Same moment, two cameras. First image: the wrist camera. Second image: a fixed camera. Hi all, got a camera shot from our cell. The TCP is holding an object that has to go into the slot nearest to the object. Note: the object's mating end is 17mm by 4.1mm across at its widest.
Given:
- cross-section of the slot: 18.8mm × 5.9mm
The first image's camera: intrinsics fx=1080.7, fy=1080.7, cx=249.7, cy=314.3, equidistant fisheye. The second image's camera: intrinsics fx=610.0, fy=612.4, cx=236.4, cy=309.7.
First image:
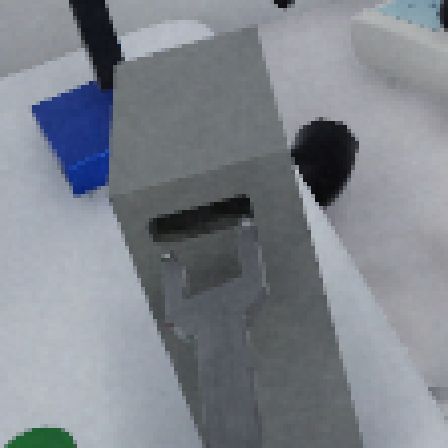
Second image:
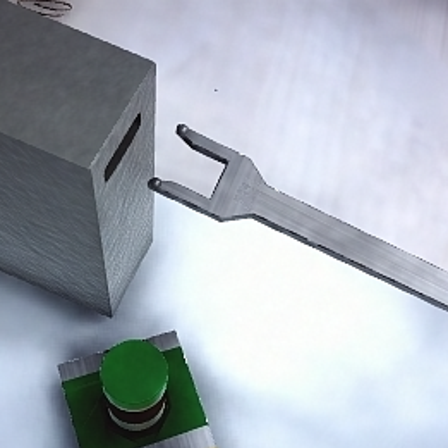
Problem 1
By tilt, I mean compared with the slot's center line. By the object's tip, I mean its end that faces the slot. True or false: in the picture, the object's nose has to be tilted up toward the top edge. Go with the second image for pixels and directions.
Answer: False
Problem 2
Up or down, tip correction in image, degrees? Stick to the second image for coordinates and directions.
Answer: Down 3°
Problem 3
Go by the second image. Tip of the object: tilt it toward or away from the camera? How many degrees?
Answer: Away, 5°
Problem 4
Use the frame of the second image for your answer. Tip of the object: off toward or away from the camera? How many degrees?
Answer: Toward, 5°
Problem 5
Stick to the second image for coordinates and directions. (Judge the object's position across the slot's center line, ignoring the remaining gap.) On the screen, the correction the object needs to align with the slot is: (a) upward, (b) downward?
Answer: (b) downward
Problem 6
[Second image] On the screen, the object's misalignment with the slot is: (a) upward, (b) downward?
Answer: (a) upward
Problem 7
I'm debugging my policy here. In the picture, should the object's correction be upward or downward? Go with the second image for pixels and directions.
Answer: Downward
